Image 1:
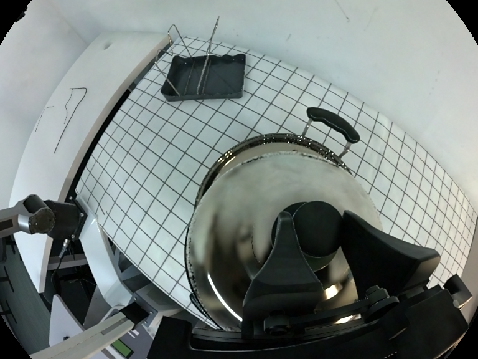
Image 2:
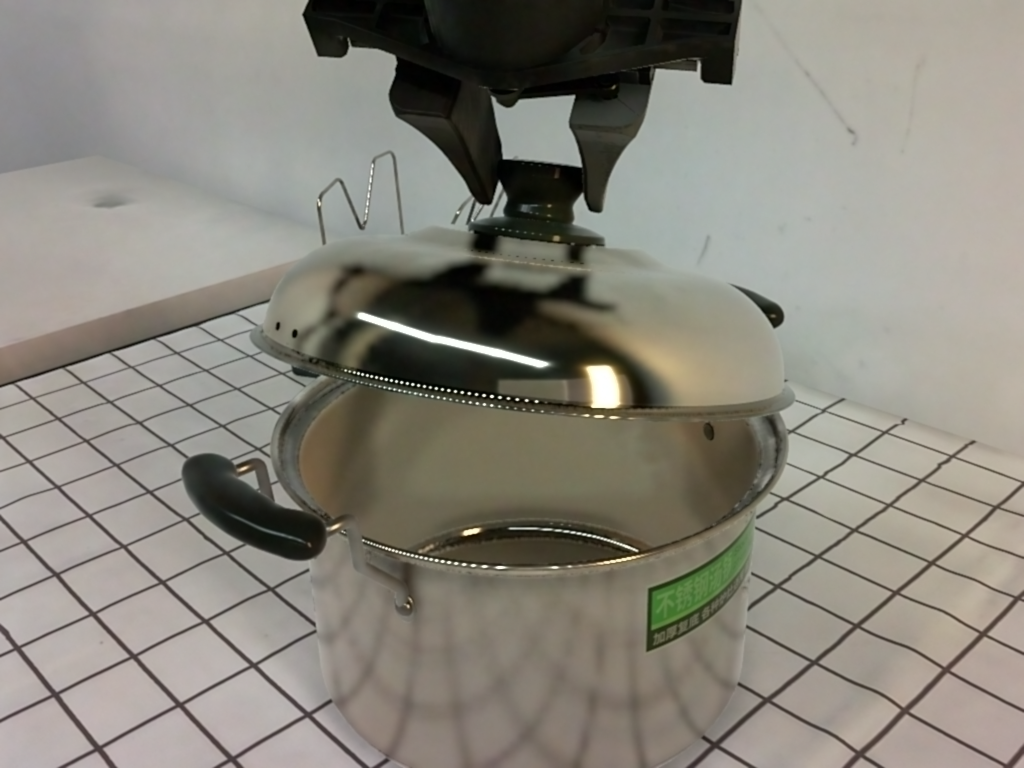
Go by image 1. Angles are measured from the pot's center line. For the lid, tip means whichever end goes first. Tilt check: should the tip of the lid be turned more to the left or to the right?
right

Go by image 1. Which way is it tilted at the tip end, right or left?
left

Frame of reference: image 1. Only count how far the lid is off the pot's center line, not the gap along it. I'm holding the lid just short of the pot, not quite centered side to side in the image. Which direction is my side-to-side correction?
Leftward.

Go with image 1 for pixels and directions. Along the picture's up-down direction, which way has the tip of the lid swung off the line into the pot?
Downward

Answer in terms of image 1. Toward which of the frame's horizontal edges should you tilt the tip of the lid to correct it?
Toward the top edge

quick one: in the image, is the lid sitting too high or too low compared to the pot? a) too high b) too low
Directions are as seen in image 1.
b
